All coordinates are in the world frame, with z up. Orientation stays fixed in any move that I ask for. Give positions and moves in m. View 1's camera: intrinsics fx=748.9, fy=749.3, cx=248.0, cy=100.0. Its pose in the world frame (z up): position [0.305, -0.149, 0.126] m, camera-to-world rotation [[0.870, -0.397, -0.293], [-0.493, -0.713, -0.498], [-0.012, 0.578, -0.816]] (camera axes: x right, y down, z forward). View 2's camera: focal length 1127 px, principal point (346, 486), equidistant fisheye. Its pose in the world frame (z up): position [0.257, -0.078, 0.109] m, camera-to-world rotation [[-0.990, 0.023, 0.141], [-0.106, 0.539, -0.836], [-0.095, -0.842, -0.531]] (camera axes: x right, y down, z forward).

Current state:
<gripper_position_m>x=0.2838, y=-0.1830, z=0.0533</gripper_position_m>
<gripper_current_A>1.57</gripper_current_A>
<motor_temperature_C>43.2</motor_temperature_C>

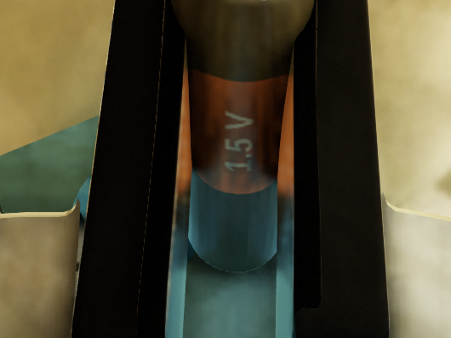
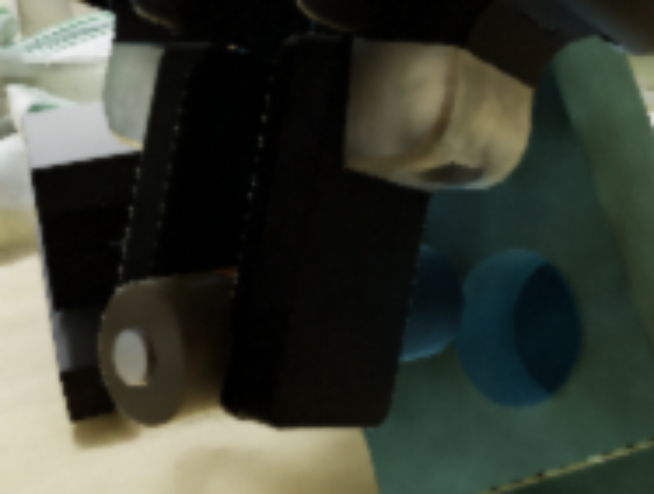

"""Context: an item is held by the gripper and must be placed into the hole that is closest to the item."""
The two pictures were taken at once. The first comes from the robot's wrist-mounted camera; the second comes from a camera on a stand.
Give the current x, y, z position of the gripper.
x=0.2838, y=-0.1830, z=0.0533
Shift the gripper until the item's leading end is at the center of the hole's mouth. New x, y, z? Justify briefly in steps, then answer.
Now at x=0.2838, y=-0.1830, z=0.0533
Move by x=-0.0112, y=0.0072, z=-0.0013
x: 0.2838 - 0.0112 = 0.2726
y: -0.1830 + 0.0072 = -0.1758
z: 0.0533 - 0.0013 = 0.0520
Answer: x=0.2726, y=-0.1758, z=0.0520
